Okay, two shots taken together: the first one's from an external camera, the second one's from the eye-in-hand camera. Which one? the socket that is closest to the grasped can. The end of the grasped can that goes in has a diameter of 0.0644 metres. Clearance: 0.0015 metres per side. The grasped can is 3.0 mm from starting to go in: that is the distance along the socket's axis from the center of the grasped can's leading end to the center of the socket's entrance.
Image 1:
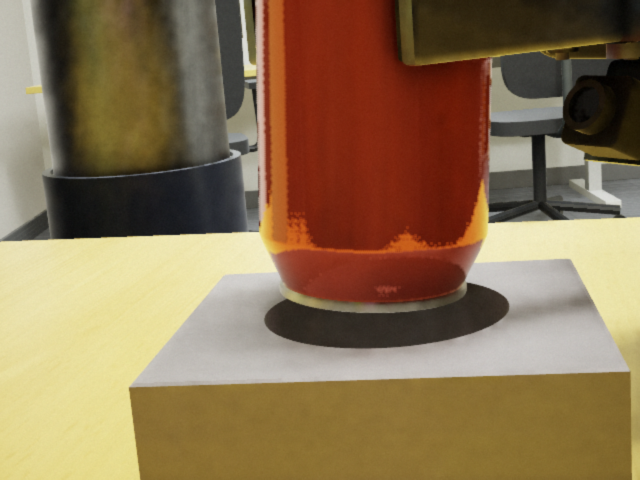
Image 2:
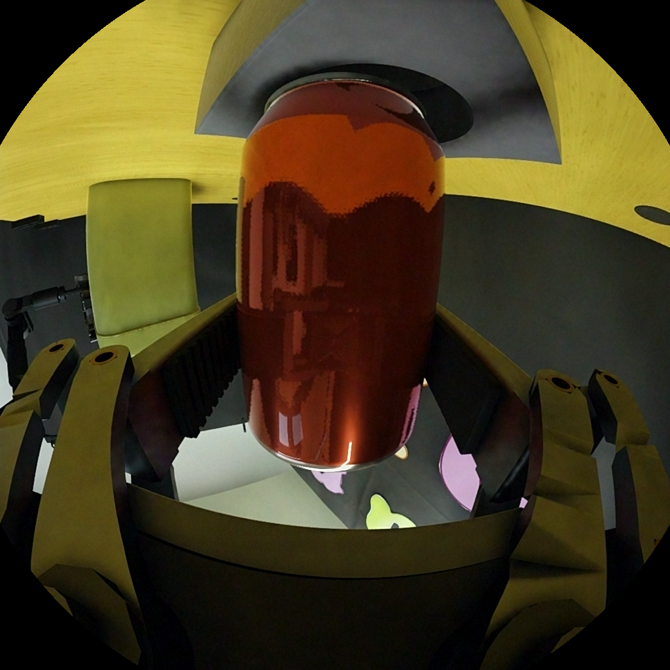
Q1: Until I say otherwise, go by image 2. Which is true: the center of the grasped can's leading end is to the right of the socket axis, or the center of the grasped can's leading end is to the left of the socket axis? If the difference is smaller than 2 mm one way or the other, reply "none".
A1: left

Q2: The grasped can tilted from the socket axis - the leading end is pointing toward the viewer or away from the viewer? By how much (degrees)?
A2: 4° away

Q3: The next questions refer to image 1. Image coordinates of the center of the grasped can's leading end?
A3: (372, 289)

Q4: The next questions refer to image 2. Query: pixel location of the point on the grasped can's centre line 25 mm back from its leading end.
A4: (342, 181)

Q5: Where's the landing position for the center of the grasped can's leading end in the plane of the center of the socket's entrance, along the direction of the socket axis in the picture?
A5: (346, 109)

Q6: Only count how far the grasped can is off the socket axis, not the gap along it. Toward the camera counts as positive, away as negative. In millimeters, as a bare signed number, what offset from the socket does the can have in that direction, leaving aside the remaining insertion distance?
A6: 4

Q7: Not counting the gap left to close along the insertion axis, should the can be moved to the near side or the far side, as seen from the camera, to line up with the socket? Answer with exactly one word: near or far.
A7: far

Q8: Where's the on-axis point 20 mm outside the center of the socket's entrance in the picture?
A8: (372, 165)

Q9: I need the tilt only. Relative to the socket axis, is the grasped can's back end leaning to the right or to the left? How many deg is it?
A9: 1° right

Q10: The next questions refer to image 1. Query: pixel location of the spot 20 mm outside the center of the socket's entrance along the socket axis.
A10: (381, 238)

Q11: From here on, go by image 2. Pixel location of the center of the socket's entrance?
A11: (375, 116)

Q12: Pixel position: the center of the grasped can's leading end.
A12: (345, 116)

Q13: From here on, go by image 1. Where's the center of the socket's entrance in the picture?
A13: (385, 309)

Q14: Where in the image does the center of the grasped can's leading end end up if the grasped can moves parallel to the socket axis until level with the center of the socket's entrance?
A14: (373, 299)
